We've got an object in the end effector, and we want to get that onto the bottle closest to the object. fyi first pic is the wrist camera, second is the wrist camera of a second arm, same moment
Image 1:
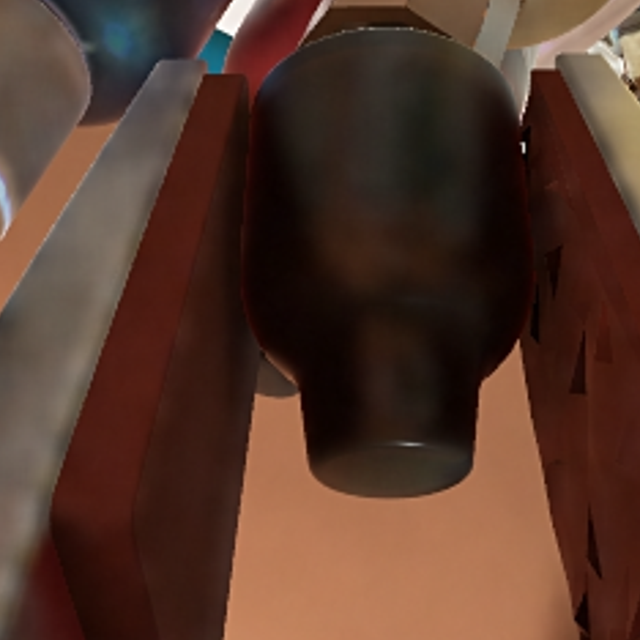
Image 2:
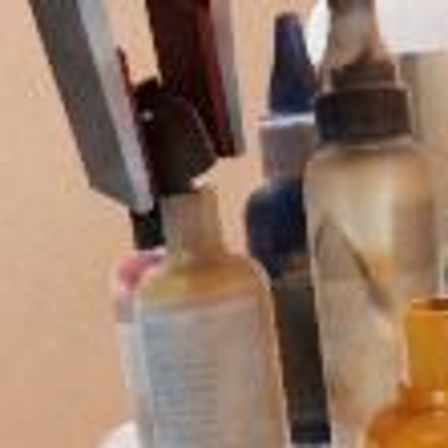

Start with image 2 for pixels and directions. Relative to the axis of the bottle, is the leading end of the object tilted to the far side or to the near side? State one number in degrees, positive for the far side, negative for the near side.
6.4
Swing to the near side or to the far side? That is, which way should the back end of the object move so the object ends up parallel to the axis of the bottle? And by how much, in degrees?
far side, 6.4°
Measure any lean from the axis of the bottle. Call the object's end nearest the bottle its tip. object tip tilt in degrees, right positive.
16.6
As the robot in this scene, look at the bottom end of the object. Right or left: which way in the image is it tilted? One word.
right
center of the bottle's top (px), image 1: [389, 79]
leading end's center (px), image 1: [384, 119]
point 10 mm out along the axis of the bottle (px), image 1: [348, 177]
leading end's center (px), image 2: [182, 178]
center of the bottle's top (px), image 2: [187, 191]
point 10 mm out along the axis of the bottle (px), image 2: [182, 152]
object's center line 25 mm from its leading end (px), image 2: [140, 90]
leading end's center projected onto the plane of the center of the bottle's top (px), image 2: [184, 191]
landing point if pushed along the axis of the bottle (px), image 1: [398, 86]
